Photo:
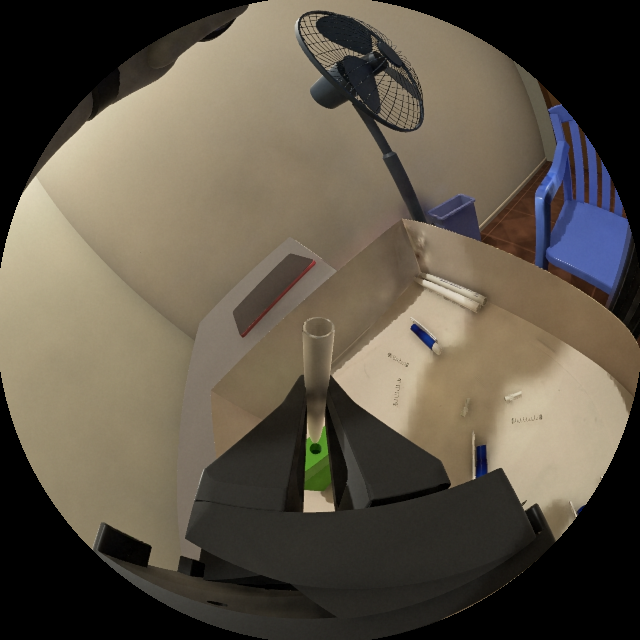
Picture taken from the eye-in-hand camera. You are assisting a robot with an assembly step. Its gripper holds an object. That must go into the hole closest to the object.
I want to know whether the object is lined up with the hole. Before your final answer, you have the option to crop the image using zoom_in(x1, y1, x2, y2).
zoom_in(270, 390, 370, 490)
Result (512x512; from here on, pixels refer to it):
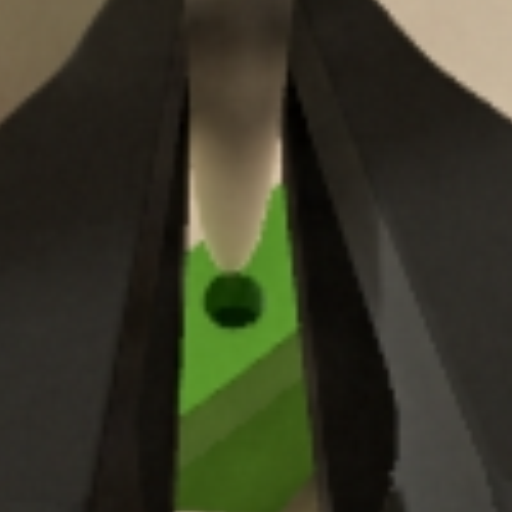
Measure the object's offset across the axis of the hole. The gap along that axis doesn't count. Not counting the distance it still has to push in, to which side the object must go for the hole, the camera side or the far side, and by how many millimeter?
To the far side, 2 mm.
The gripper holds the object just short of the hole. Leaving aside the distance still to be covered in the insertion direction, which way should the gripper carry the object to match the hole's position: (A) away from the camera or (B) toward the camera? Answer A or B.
A
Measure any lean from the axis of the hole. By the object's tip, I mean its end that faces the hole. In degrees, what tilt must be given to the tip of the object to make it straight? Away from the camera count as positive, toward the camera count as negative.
-2.7°
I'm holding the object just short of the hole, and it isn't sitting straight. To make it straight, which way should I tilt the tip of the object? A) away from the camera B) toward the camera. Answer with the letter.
B
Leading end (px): (230,258)
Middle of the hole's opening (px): (234,301)
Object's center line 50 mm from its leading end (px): (234,96)
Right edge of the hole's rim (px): (265,300)
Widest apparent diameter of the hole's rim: 63 px
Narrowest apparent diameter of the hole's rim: 56 px
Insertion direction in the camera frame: [-0.01, 0.79, 0.61]
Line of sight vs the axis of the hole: 19.5°
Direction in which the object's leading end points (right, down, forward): [-0.03, 0.76, 0.64]
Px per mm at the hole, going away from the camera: 5.9
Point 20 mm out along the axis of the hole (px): (233,254)
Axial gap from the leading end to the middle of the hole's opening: 23 mm
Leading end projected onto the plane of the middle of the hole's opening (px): (231,311)
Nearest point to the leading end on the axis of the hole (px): (233,246)
